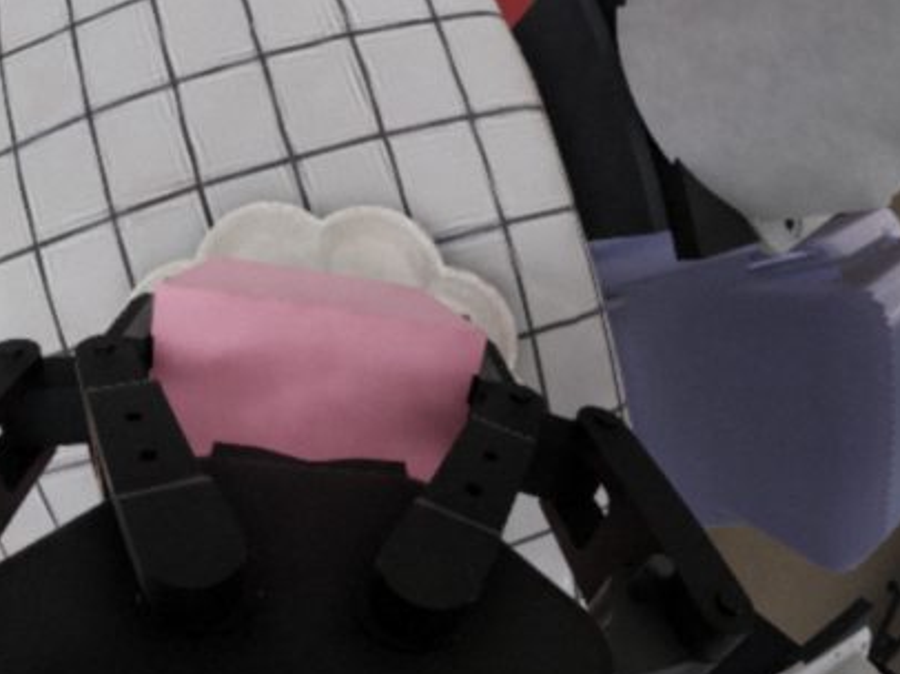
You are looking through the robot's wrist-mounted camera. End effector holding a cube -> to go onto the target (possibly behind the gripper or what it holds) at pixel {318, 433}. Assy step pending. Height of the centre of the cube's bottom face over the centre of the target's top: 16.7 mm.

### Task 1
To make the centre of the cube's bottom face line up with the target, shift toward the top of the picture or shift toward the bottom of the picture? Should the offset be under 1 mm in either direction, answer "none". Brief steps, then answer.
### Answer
Leading end at [302, 370], target at [318, 433]
Gap along the axis ≈ 16.7 mm
Pushed straight on, it lands at [302, 363]
Its miss has a component of 70.6 px toward the top of the picture
Scale that way ≈ 2.59 px/mm
Offset = 70.6 / 2.59 = 27.3 mm
Final answer: Down
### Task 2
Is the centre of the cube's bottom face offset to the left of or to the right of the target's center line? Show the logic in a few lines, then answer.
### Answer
Leading end at [302, 370], target at [318, 433]
Gap along the axis ≈ 16.7 mm
Pushed straight on, it lands at [302, 363]
Its miss has a component of 15.0 px left
Scale that way ≈ 2.65 px/mm
Offset = 15.0 / 2.65 = 5.7 mm
Final answer: Left
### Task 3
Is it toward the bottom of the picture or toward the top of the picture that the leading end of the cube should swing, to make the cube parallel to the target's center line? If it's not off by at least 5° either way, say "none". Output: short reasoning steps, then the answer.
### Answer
Leading end at [302, 370]
50 mm back along its center line: [299, 427]
If it were straight, that would be at [300, 403]
The difference has a component of 24.2 px toward the bottom of the picture
At about 3.84 px/mm, that's 24.2 / 3.84 = 6.3 mm
Its rear end leans asin(6.3 / 50) = 7° that way, so its leading end points toward the top of the picture
Final answer: Down
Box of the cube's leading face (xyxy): [194, 254, 421, 472]
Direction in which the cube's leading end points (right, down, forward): [-0.06, -0.25, 0.97]
